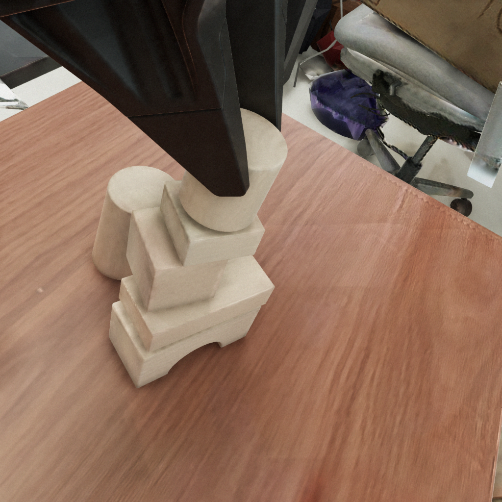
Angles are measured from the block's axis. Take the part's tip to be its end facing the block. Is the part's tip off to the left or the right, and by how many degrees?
The left, 4°
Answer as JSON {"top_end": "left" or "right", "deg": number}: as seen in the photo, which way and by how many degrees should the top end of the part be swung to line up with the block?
{"top_end": "left", "deg": 4}
